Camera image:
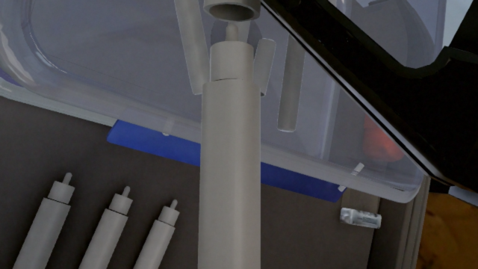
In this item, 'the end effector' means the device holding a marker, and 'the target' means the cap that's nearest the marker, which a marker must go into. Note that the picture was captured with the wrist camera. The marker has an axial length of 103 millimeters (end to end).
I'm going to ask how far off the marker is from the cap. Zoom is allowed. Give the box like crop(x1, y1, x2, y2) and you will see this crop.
crop(120, 0, 340, 220)
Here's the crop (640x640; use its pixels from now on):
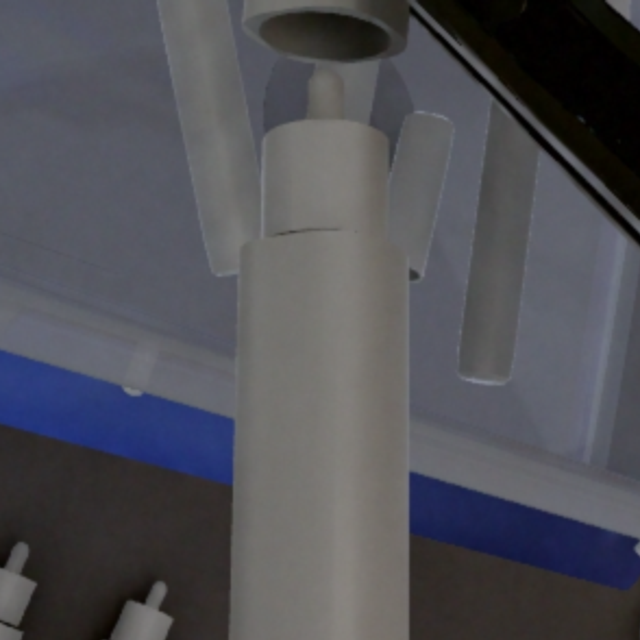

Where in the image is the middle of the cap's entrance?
(325, 37)

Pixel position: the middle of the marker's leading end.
(326, 70)

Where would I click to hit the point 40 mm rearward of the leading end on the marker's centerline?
(320, 559)

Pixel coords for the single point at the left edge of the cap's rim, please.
(257, 30)

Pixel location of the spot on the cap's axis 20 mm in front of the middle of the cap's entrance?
(306, 275)

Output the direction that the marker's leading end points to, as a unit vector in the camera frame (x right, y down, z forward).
[0.01, -0.99, 0.16]

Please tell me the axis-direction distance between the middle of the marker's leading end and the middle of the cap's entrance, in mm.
2.9 mm

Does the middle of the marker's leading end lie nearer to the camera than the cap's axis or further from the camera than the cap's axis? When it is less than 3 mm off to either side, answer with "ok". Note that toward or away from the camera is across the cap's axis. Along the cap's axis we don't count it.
ok

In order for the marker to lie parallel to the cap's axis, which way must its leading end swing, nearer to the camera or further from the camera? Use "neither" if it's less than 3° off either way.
Nearer

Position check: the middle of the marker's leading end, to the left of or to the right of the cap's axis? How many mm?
Right, 0.3 mm

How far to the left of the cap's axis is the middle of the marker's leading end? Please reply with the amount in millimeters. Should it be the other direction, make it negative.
-0.3

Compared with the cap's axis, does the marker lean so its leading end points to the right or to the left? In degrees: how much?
Left, 4°

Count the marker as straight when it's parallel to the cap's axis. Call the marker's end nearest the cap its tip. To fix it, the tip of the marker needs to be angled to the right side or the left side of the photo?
It needs to be angled to the right side.
